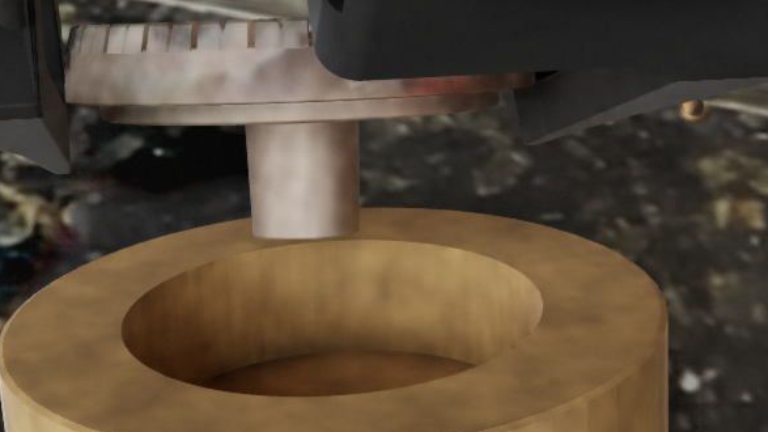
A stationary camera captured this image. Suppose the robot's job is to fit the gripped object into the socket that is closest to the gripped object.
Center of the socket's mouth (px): (332, 309)
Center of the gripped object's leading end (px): (306, 234)
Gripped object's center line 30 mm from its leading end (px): (299, 65)
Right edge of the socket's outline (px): (540, 295)
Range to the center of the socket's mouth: 30.6 cm
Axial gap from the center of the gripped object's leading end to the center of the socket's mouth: 10 mm
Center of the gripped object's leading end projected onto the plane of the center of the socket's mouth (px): (310, 288)
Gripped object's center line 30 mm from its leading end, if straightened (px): (295, 70)
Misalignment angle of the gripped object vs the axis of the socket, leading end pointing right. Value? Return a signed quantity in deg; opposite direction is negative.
-1
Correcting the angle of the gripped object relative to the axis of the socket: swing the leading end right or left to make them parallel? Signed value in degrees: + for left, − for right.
-1
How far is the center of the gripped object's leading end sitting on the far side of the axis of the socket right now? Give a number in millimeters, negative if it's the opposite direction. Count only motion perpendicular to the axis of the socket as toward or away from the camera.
11
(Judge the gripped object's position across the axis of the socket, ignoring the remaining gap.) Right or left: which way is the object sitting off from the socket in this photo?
left
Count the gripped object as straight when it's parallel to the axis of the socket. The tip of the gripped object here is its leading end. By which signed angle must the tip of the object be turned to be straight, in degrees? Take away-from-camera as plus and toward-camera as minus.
+12°
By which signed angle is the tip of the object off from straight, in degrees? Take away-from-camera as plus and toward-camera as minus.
-12°
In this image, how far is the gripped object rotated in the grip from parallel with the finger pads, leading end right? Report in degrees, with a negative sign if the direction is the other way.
-1
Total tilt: 12°
